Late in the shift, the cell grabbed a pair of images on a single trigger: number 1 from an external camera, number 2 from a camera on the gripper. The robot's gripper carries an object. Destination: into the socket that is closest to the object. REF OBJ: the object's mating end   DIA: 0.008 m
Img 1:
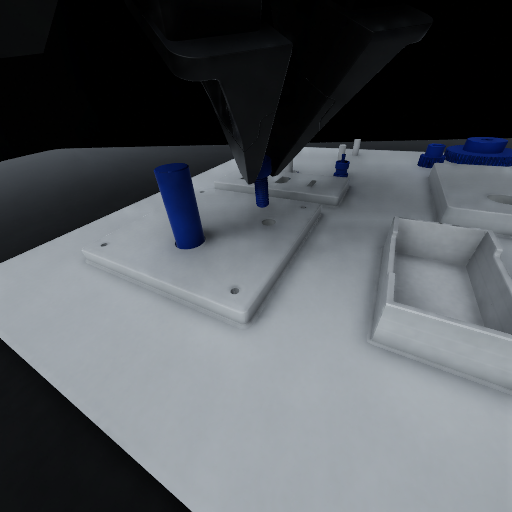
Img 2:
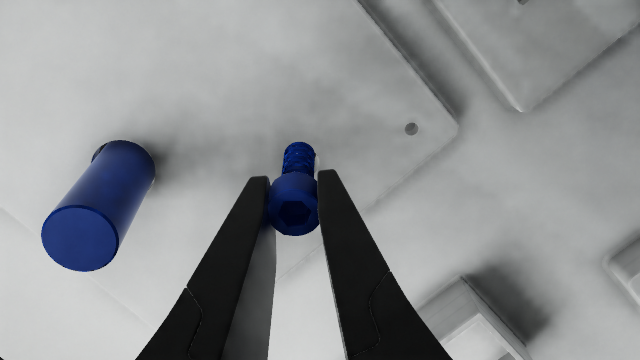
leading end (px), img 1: (262, 204)
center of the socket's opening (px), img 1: (268, 221)
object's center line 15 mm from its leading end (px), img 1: (261, 181)
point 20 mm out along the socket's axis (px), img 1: (268, 191)
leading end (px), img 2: (299, 154)
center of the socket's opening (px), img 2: (303, 163)
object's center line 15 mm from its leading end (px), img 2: (297, 183)
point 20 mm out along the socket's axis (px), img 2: (306, 190)
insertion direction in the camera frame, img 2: [-0.07, -0.37, 0.93]
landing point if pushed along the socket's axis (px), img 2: (298, 142)
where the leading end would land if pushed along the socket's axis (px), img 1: (263, 218)
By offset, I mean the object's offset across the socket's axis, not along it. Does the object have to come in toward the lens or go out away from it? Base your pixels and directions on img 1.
in
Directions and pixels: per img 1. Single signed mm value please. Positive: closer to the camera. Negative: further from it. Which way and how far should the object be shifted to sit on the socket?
5.2
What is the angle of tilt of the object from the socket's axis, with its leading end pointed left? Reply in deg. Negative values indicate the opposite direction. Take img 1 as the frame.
-1
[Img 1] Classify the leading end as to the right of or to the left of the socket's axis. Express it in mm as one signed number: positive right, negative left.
-3.5
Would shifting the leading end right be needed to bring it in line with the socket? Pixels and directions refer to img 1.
yes
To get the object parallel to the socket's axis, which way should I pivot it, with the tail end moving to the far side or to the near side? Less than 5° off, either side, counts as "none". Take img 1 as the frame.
far side
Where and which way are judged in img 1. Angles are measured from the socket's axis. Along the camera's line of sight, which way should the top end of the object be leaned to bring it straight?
Away from the camera
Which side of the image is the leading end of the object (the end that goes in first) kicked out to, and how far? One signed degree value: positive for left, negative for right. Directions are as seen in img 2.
-6°
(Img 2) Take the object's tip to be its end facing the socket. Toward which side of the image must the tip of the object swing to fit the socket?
Left
